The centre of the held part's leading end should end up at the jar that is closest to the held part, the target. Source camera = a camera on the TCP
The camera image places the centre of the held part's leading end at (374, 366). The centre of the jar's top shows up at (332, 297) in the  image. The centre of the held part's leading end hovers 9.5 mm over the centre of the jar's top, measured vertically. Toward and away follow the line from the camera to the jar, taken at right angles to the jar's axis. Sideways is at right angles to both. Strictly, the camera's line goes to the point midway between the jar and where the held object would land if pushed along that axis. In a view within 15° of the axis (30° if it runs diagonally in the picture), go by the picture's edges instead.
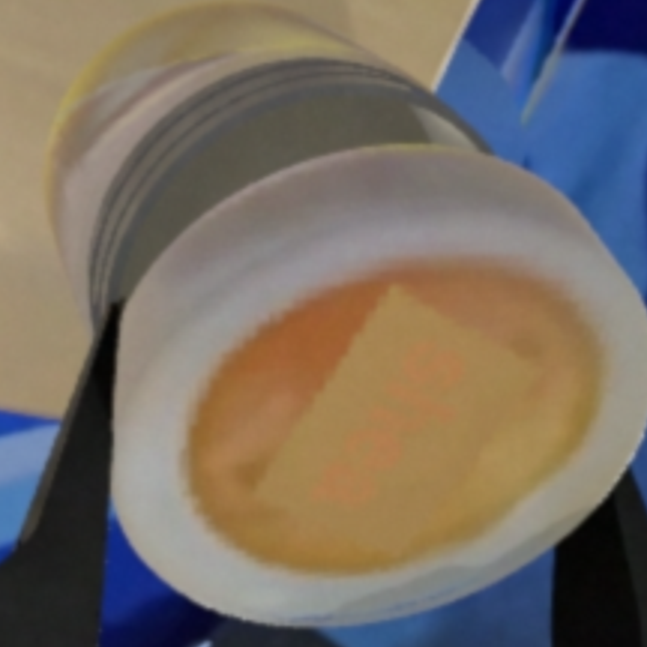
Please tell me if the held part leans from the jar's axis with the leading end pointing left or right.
Right

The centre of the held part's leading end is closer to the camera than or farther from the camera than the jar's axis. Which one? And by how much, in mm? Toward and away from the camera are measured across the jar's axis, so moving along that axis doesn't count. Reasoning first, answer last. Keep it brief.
Leading end at (374, 366), jar at (332, 297)
Gap along the axis ≈ 9.5 mm
Pushed straight on, it lands at (347, 334)
Its miss has a component of 37.6 px farther from the camera
Scale that way ≈ 5.76 px/mm
Offset = 37.6 / 5.76 = 6.5 mm
Final answer: 6.5 mm farther

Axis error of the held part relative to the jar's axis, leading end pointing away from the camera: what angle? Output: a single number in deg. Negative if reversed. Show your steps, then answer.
Leading end at (374, 366)
10 mm back along its center line: (392, 418)
If it were straight, that would be at (405, 405)
The difference has a component of 3.3 px farther from the camera
At about 5.92 px/mm, that's 3.3 / 5.92 = 0.6 mm
Its back end leans asin(0.6 / 10) = 3° that way, so its leading end points closer to the camera
Final answer: -3

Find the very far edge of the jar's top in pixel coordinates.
(435, 424)

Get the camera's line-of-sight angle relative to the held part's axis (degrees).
44

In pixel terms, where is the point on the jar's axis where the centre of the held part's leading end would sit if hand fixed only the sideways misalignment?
(358, 329)
